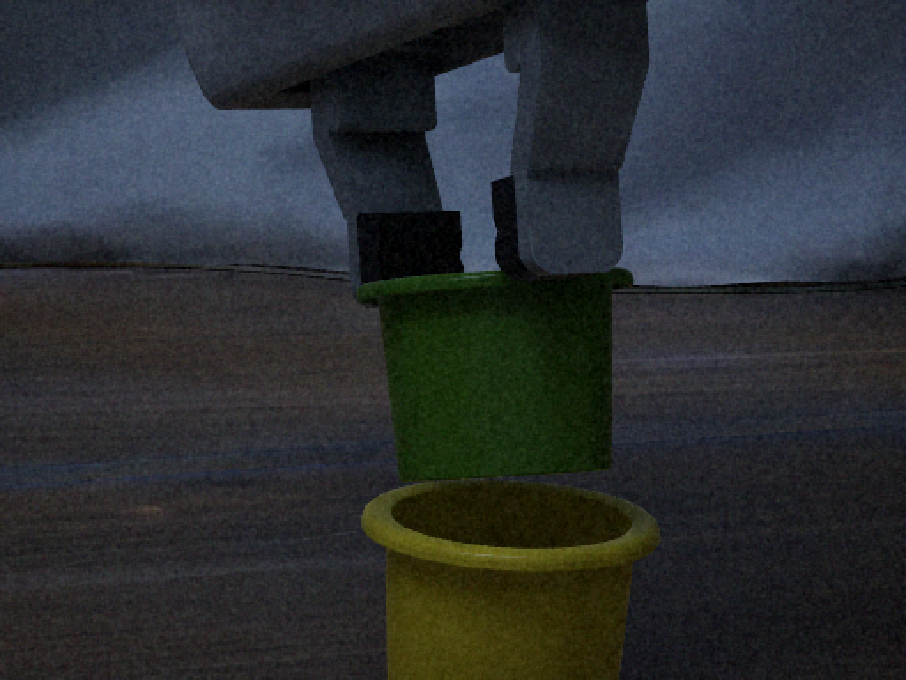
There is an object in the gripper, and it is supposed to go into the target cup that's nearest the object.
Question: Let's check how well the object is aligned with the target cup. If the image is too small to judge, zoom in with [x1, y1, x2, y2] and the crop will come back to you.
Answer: [230, 150, 700, 620]
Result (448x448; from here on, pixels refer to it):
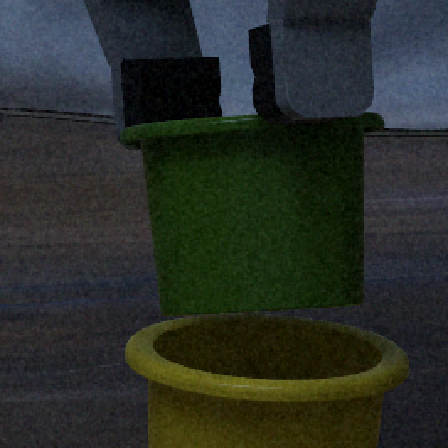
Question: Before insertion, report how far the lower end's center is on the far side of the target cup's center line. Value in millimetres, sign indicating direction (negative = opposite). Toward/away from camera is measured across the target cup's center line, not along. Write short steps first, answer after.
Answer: Lower end at (262, 310), target cup at (267, 347)
Gap along the axis ≈ 7.7 mm
Pushed straight in, it lands at (260, 348)
Its miss has a component of 1.7 px towards the camera
Scale that way ≈ 1.33 px/mm
Offset = 1.7 / 1.33 = 1.3 mm
=> -1.3
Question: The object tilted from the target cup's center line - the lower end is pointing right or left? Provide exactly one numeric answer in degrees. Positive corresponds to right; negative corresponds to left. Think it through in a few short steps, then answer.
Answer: Lower end at (262, 310)
30 mm back along its center line: (253, 154)
If it were straight, that would be at (270, 157)
The difference has a component of 17.5 px left
At about 5.21 px/mm, that's 17.5 / 5.21 = 3.4 mm
Its upper end leans asin(3.4 / 30) = 7° that way, so its lower end points right
=> +7
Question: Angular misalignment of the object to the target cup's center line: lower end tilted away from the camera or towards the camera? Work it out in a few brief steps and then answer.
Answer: If it were straight, the object would be seen about 76° from end-on
It's seen about 89° from end-on
Its upper end leans 89 - 76 = 13° away from the camera, so its lower end points towards the camera
=> Towards
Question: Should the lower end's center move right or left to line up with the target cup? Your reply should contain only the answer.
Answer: Right
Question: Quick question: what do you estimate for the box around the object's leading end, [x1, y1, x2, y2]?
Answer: [161, 304, 363, 316]
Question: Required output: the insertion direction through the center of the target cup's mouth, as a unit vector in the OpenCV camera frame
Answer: [-0.05, 0.98, 0.20]
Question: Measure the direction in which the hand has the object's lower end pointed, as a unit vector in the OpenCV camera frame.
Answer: [0.06, 1.00, -0.03]
